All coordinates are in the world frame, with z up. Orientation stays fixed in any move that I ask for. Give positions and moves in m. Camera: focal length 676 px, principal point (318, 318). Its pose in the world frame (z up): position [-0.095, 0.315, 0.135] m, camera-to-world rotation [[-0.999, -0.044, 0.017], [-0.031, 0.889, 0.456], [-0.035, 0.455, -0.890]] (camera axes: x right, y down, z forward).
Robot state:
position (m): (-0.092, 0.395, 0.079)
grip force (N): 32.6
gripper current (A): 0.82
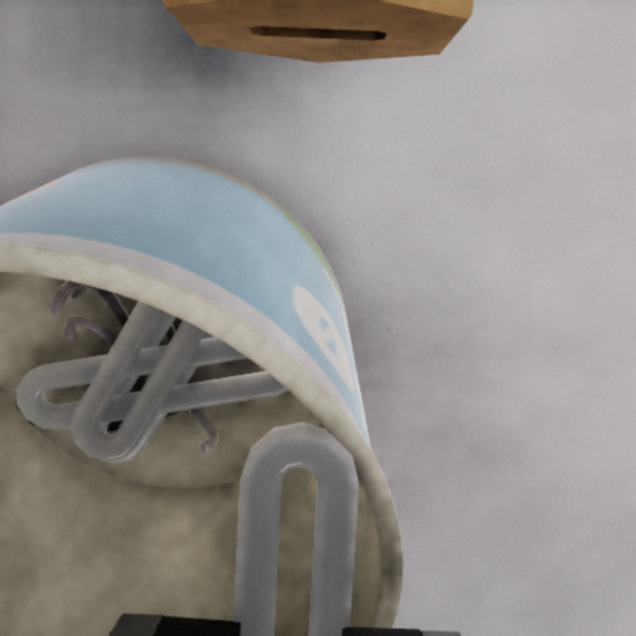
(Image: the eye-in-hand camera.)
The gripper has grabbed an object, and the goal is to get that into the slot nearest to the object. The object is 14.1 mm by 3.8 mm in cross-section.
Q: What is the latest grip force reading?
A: 32.6 N

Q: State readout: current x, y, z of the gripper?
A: (-0.092, 0.395, 0.079)

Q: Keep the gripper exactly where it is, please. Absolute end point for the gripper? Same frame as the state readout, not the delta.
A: (-0.092, 0.395, 0.079)
